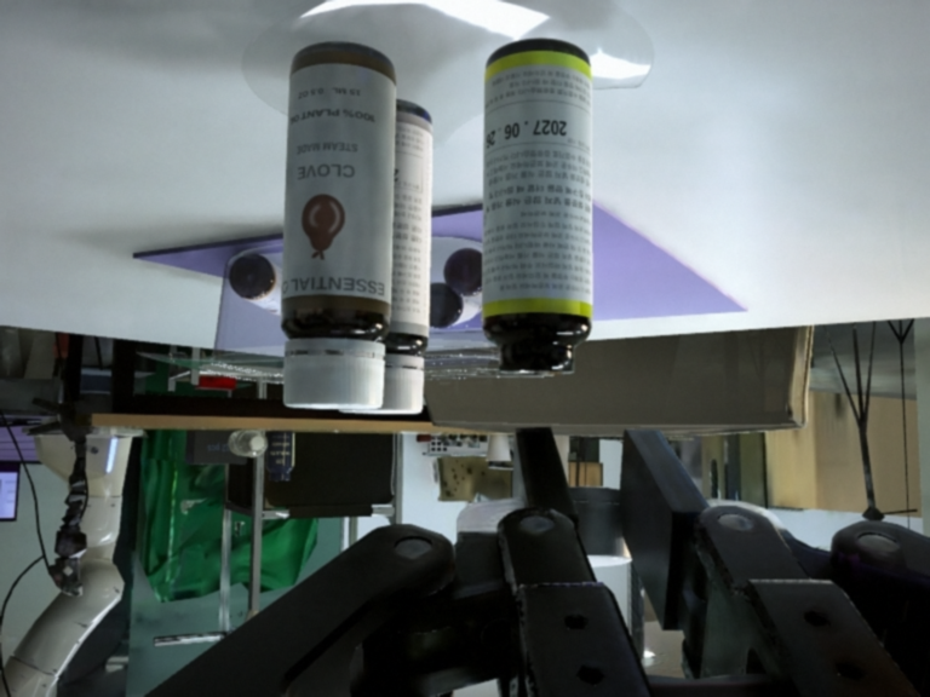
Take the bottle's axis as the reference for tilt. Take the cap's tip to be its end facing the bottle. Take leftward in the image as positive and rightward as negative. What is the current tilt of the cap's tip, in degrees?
2.3°
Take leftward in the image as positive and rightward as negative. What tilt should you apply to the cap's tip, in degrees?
-2.3°
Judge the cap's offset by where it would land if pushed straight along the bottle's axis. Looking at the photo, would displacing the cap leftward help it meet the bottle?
Yes
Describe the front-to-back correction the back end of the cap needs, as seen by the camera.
Leaning away from the camera
